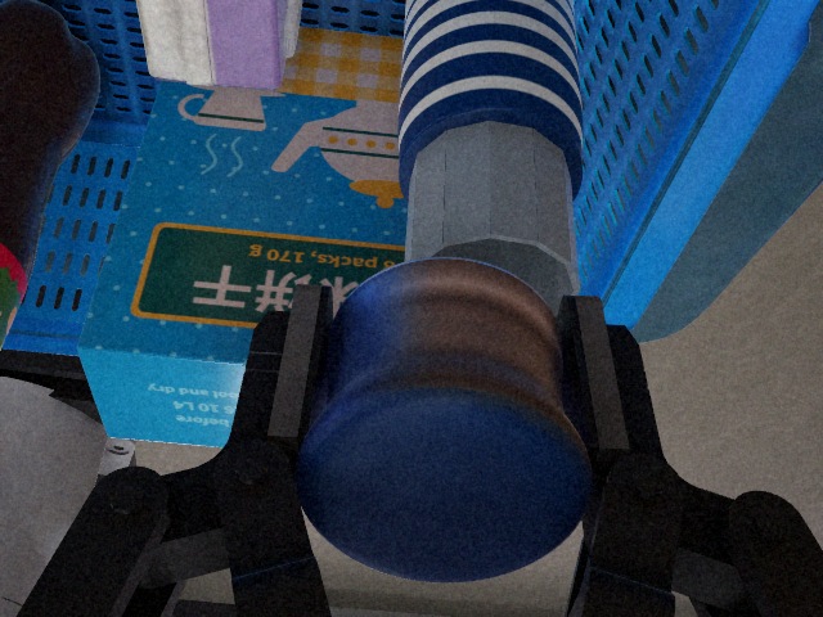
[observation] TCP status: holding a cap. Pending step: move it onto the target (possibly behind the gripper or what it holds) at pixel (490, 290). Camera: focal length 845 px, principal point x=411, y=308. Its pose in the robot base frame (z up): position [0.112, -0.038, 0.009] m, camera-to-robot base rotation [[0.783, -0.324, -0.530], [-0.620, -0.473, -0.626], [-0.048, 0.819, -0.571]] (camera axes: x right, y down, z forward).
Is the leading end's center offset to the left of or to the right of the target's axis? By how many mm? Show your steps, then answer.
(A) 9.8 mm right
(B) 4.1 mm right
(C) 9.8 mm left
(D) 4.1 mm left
Leading end at x=444, y=353, target at x=490, y=290
Gap along the axis ≈ 25.7 mm
Pushed straight on, it lands at x=447, y=253
Its miss has a component of 43.7 px left
Scale that way ≈ 4.46 px/mm
Offset = 43.7 / 4.46 = 9.8 mm
Final answer: C
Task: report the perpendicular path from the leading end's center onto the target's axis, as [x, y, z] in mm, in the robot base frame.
[0.2, -16.6, 0.0]
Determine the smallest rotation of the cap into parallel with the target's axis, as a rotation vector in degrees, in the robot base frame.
[14, -11, 0]
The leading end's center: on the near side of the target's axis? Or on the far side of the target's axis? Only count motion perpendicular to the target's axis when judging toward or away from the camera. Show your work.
Leading end at x=444, y=353, target at x=490, y=290
Gap along the axis ≈ 25.7 mm
Pushed straight on, it lands at x=447, y=253
Its miss has a component of 36.3 px to the near side
Scale that way ≈ 2.7 px/mm
Offset = 36.3 / 2.7 = 13.4 mm
Final answer: near side
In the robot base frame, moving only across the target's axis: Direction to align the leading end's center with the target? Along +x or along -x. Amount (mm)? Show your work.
Move right ≈ 9.8 mm, along [0.81, -0.58, 0.00]
Move to the far side ≈ 13.5 mm, along [-0.58, -0.81, 0.00]
x: 9.8 × 0.81 + 13.5 × -0.58 = 0.1 mm
Final answer: 0.1 mm +x
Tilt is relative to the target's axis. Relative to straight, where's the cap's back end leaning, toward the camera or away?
It's leaning toward the camera.
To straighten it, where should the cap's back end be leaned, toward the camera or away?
It should be leaned away from the camera.
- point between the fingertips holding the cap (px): x=444, y=335
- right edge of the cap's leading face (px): x=561, y=353
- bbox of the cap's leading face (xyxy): [328, 256, 561, 436]
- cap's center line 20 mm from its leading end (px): x=443, y=424
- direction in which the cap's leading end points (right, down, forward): [0.04, -0.60, 0.80]
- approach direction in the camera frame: [0.05, -0.82, 0.57]
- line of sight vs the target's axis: 54 degrees
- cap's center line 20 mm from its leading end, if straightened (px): x=441, y=444
